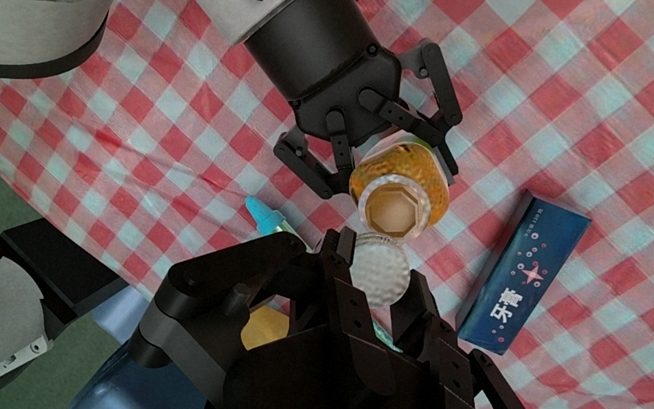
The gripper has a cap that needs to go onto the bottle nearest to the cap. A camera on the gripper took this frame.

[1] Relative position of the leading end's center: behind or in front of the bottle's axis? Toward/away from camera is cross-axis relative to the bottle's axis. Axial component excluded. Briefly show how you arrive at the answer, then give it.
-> Leading end at [372, 264], bottle at [392, 216]
Gap along the axis ≈ 23.6 mm
Pushed straight on, it lands at [378, 246]
Its miss has a component of 32.7 px away from the viewer
Scale that way ≈ 1.66 px/mm
Offset = 32.7 / 1.66 = 19.7 mm
Answer: behind

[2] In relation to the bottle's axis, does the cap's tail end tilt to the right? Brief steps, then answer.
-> Leading end at [372, 264]
10 mm back along its center line: [373, 273]
If it were straight, that would be at [370, 273]
The difference has a component of 2.9 px to the right
At about 2.08 px/mm, that's 2.9 / 2.08 = 1.4 mm
Its tail end leans asin(1.4 / 10) = 8° that way, so its leading end points to the left
Answer: yes

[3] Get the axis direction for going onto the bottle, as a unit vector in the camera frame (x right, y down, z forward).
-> [0.19, -0.26, 0.95]

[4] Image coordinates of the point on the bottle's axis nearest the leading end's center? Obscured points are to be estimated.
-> [388, 231]

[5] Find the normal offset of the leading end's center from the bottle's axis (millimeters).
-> 19.9
